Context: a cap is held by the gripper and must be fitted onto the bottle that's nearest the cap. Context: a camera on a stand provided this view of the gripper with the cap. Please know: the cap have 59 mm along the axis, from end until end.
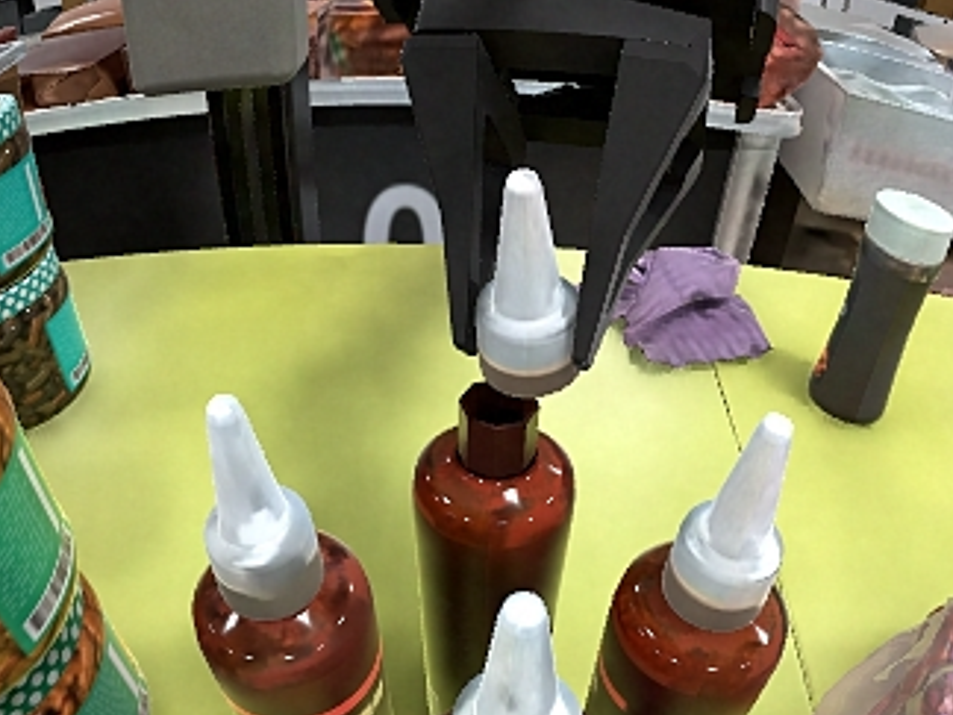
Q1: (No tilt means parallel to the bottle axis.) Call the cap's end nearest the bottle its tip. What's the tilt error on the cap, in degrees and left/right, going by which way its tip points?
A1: 6° right
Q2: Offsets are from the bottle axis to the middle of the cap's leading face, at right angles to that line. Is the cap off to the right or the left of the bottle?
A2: It's off to the right.
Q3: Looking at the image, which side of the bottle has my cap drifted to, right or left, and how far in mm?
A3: Right, 7.7 mm
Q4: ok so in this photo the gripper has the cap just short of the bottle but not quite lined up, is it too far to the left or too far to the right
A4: too far to the right
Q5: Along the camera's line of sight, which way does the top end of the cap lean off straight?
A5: Toward the camera
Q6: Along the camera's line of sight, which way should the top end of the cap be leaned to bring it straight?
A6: Away from the camera
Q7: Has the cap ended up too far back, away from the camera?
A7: Yes
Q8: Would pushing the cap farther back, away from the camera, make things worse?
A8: Yes
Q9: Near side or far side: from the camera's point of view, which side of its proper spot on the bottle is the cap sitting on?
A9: Far side
